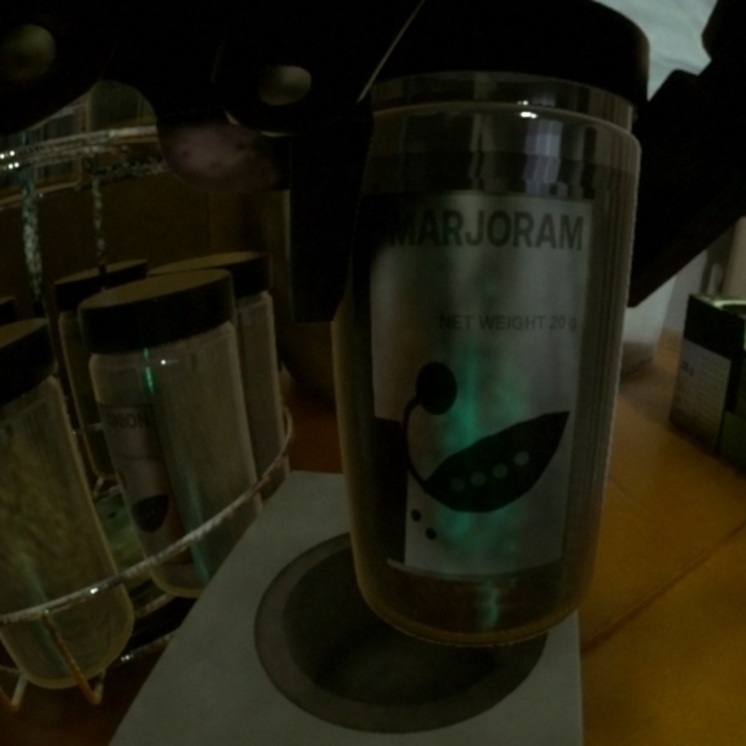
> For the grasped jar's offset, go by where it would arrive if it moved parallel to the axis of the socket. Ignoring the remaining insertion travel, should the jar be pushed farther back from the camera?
No.
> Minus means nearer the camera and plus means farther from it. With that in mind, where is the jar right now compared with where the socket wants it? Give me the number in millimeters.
+0.7 mm
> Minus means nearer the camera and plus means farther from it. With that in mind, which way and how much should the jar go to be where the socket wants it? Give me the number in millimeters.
-0.7 mm
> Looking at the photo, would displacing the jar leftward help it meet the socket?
Yes
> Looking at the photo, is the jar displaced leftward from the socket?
No
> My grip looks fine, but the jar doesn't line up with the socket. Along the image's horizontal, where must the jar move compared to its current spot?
To the left of it.
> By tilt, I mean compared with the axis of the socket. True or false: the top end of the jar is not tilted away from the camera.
False
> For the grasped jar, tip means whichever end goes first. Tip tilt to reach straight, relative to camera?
4° away from the camera.
